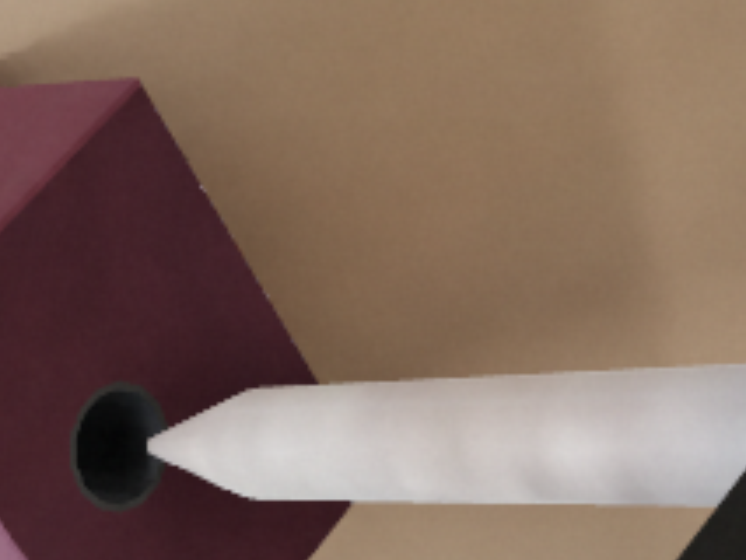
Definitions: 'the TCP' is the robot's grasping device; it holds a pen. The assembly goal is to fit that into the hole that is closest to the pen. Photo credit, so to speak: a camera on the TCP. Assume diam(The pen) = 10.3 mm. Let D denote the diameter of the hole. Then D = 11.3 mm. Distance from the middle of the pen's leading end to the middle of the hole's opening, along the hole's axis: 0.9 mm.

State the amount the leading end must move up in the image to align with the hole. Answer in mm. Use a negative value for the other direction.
-0.4
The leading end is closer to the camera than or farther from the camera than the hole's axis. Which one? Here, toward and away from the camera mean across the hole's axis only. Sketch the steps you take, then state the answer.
Leading end at [150, 445], hole at [120, 446]
Gap along the axis ≈ 0.9 mm
Pushed straight in, it lands at [144, 445]
Its miss has a component of 23.8 px farther from the camera
Scale that way ≈ 7.71 px/mm
Offset = 23.8 / 7.71 = 3.1 mm
Answer: farther
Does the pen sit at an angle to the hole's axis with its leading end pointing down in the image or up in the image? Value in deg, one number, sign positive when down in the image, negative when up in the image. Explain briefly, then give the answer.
Leading end at [150, 445]
50 mm back along its center line: [516, 439]
If it were straight, that would be at [557, 493]
The difference has a component of 48.5 px up in the image
At about 12.42 px/mm, that's 48.5 / 12.42 = 3.9 mm
Its rear end leans asin(3.9 / 50) = 4° that way, so its leading end points down in the image
Answer: +4
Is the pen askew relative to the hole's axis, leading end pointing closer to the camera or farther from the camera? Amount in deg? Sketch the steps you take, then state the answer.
If it were straight, the pen would be seen about 42° from end-on
It's seen about 36° from end-on
Its rear end leans 42 - 36 = 6° closer to the camera, so its leading end points farther from the camera
Answer: 6° farther
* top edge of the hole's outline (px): [127, 389]
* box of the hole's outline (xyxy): [76, 389, 162, 503]
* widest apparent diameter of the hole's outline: 115 px
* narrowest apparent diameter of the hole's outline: 86 px
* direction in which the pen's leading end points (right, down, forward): [-0.56, 0.02, 0.83]
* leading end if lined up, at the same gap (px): [126, 447]
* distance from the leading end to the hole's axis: 3.1 mm
